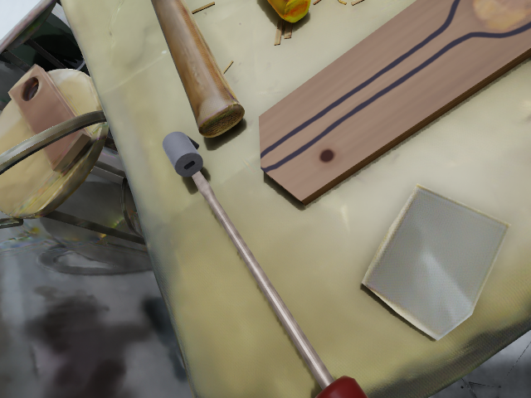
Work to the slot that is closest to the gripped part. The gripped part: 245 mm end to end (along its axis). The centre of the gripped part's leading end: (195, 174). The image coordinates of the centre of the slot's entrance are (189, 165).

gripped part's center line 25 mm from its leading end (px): (209, 195)
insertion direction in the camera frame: [-0.50, -0.62, 0.61]
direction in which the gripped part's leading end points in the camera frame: [-0.50, -0.61, 0.62]
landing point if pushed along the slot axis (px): (191, 166)
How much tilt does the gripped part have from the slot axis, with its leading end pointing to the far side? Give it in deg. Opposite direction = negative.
1
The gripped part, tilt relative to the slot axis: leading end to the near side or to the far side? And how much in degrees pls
1° to the far side
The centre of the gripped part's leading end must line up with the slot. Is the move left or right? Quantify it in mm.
0.5 mm left
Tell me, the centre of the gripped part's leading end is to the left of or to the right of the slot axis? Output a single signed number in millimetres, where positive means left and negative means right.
-0.5
